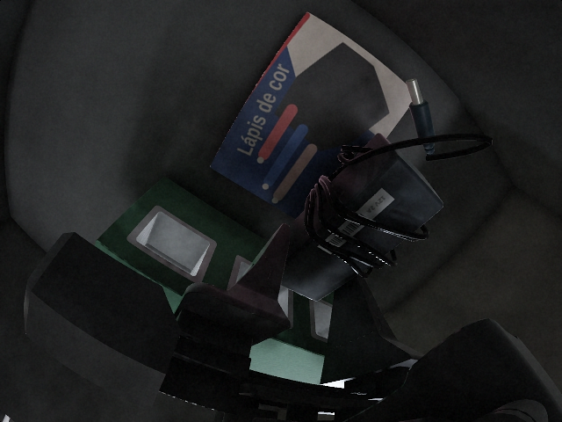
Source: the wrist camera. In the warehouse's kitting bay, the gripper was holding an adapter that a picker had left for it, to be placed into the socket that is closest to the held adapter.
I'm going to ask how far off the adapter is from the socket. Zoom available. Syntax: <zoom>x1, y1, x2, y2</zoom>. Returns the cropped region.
<zoom>130, 50, 480, 400</zoom>
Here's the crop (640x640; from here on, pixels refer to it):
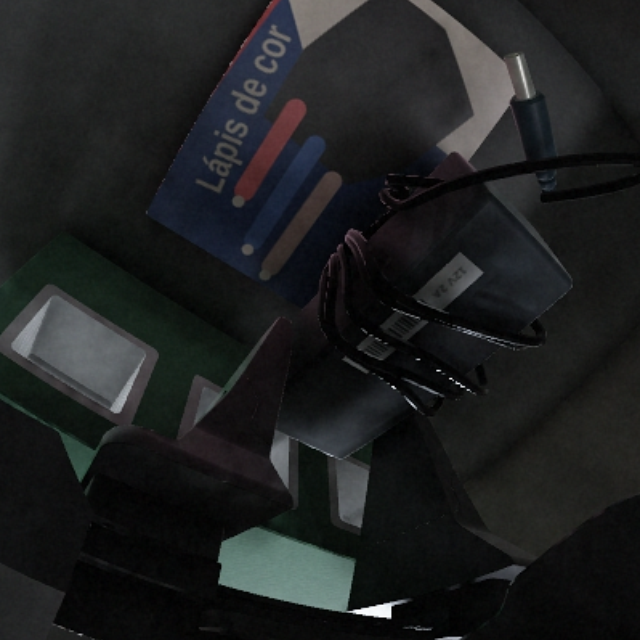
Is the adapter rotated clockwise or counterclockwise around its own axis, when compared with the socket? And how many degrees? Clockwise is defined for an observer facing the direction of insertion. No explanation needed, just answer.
Counterclockwise, 1 deg
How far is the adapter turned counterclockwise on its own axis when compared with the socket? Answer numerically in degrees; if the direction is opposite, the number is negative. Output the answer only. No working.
1
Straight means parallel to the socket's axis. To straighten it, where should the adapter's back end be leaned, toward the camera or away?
It should be leaned away from the camera.
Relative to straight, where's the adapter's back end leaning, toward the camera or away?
It's leaning toward the camera.
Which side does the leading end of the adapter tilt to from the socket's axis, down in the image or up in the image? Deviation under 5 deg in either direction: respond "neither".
neither
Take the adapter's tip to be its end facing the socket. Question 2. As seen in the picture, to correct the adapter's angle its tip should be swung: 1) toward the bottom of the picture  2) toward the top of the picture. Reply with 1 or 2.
1
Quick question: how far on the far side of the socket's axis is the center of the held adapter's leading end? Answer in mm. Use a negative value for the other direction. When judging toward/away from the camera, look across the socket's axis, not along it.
12.4
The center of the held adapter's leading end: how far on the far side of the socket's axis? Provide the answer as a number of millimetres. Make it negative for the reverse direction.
12.4
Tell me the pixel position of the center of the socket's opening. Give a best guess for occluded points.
[243, 441]
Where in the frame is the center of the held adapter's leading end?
[299, 406]
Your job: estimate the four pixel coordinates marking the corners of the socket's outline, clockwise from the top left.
[203, 385], [289, 431], [287, 498], [186, 451]
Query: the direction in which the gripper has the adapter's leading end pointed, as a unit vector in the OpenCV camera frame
[-0.56, 0.63, 0.53]
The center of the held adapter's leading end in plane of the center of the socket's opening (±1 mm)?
No
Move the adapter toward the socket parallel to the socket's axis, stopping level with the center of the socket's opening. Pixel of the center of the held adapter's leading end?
[268, 434]
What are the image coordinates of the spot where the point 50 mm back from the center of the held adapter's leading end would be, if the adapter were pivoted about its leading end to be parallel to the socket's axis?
[404, 305]
